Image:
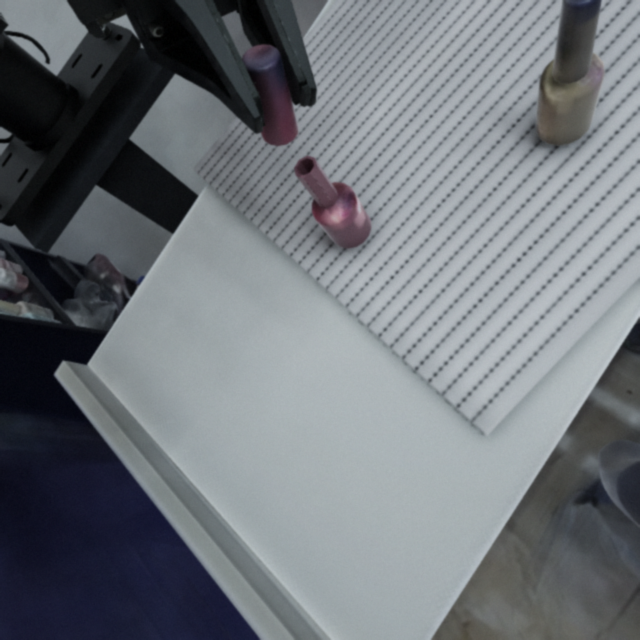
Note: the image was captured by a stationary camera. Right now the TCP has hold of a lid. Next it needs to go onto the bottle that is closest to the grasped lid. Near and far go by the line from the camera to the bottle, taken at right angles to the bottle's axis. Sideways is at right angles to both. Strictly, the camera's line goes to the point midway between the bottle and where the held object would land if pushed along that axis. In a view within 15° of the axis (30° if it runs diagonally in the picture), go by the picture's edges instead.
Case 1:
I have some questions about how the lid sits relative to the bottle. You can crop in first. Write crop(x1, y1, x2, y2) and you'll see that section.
crop(180, 20, 370, 210)
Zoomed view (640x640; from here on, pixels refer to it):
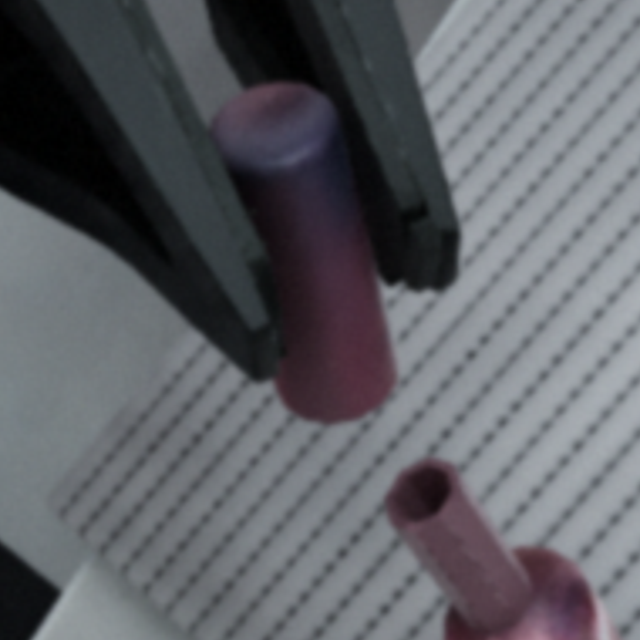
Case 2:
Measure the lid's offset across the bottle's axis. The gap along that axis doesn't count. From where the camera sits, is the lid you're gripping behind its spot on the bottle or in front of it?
In front
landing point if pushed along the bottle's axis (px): (428, 506)
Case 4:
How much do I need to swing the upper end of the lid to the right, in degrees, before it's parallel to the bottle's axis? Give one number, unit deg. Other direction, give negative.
-17
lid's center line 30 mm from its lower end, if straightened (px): (206, 196)
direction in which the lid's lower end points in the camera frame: [0.13, 0.41, 0.90]
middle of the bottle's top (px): (422, 494)
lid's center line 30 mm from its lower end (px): (279, 154)
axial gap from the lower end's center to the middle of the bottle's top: 27.2 mm
